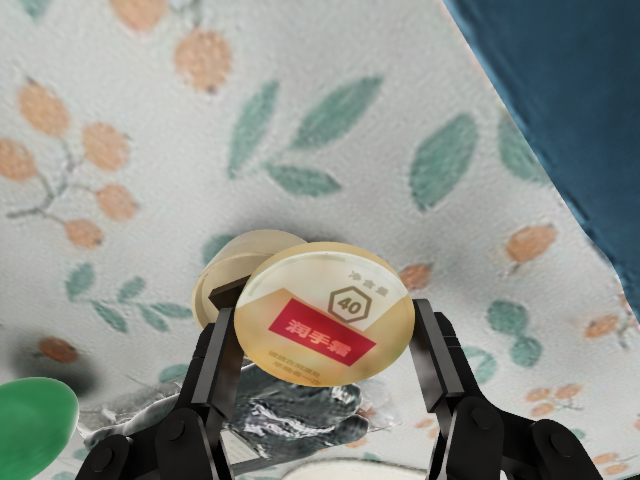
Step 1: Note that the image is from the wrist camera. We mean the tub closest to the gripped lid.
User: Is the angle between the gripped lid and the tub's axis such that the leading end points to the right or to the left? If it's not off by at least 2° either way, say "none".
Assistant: none
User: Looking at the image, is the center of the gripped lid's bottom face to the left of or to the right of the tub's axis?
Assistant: Right
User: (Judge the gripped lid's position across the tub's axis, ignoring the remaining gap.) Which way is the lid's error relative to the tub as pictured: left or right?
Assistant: Right
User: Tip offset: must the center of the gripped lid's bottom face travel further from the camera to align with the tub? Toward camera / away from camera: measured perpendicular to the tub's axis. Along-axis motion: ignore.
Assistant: Yes
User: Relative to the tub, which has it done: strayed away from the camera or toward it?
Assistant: toward
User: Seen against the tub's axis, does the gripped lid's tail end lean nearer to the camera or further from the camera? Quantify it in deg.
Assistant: 1° further
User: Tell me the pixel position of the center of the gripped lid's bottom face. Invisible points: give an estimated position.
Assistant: [324, 314]
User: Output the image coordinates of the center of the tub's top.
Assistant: [263, 313]
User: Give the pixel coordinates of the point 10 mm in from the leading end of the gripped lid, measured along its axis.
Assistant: [324, 331]
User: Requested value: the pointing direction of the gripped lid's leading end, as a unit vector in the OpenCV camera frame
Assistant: [0.00, -0.46, 0.89]
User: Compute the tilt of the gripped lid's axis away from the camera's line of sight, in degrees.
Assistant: 43
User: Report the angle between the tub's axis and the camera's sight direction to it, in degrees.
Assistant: 44
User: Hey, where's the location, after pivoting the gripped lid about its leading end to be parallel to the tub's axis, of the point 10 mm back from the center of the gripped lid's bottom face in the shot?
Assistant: [324, 331]
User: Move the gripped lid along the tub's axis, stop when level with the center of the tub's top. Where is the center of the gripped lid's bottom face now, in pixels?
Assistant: [323, 304]
